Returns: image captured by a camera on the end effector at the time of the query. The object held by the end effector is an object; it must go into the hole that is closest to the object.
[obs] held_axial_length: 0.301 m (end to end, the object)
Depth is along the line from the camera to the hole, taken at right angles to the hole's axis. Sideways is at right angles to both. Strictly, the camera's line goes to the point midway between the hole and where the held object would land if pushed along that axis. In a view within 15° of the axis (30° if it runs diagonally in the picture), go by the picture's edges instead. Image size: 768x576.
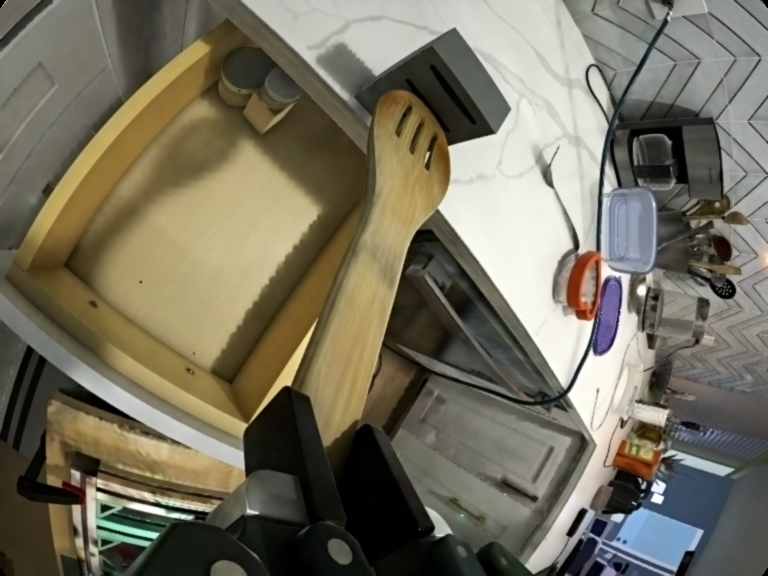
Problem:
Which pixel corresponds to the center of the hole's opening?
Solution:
[427, 106]
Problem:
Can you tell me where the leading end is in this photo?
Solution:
[427, 109]
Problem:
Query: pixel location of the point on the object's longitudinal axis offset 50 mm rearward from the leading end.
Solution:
[414, 145]
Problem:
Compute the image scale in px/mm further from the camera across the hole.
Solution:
1.0
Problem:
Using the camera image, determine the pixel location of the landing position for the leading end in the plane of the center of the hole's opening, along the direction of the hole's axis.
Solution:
[428, 108]
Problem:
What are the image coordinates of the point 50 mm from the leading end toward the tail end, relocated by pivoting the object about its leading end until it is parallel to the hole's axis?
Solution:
[387, 156]
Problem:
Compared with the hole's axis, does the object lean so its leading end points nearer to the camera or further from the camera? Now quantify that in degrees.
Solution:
Further, 23°
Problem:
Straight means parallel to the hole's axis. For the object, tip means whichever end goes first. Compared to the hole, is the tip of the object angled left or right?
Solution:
Left.
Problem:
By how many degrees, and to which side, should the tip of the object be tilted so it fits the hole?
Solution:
8° to the right
